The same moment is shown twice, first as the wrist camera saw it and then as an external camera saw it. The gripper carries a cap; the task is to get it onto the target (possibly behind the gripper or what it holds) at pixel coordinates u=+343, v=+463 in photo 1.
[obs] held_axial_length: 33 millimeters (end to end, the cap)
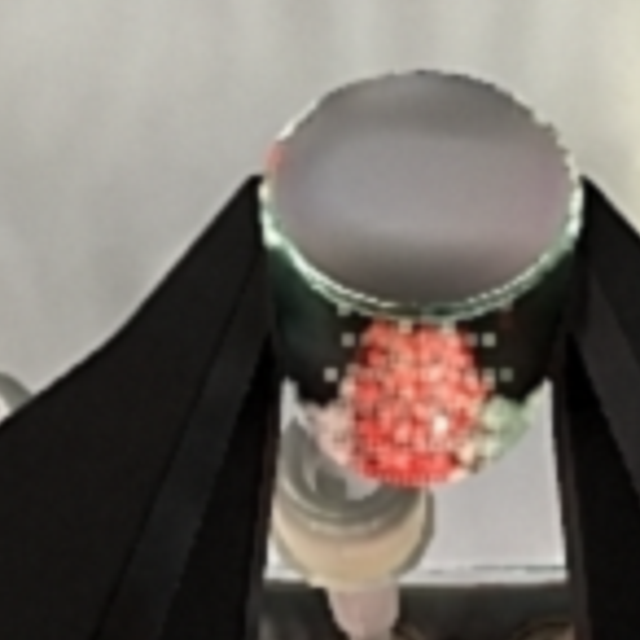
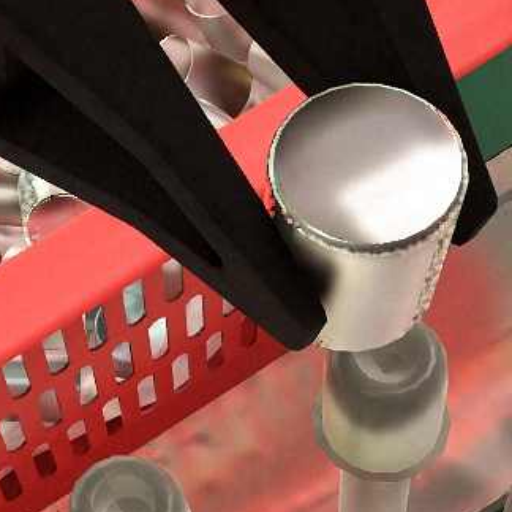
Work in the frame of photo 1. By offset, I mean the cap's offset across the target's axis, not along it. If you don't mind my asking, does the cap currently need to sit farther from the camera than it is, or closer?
farther

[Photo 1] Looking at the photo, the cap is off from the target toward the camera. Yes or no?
Yes

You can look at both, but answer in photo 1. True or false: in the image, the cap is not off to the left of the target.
True

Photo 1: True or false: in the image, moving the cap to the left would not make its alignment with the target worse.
True

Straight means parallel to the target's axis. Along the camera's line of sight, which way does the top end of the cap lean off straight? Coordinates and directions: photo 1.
Away from the camera

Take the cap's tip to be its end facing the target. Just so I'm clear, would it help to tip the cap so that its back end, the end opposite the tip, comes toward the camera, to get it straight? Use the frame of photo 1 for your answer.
Yes

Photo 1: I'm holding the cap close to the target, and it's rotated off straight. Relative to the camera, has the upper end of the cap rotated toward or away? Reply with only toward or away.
away
